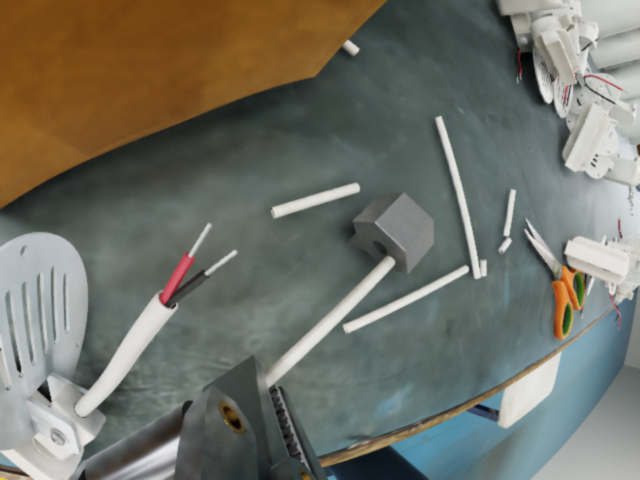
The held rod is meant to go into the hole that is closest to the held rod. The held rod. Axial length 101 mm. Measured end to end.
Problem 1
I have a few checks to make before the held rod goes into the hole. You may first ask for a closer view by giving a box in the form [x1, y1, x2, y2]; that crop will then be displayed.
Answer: [330, 210, 430, 310]
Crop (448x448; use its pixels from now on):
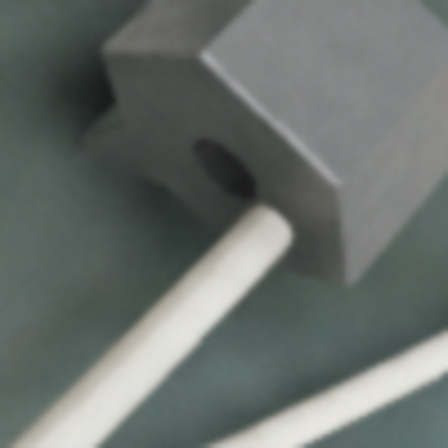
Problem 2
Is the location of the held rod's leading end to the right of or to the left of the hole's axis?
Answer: right
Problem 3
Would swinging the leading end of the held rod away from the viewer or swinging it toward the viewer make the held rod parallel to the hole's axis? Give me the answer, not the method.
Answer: toward
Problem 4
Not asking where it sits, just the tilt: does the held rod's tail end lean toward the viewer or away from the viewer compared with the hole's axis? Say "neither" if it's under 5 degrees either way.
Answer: toward
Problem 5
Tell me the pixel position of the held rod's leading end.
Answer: (270, 226)
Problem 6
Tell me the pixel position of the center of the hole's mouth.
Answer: (224, 169)
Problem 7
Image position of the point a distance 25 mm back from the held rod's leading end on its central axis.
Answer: (109, 391)
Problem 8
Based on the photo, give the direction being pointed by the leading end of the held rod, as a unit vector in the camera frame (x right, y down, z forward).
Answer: [0.69, -0.56, 0.46]
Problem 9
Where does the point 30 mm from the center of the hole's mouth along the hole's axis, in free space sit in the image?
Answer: (18, 382)
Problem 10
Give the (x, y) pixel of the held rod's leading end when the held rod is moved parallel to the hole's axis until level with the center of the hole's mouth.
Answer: (279, 217)
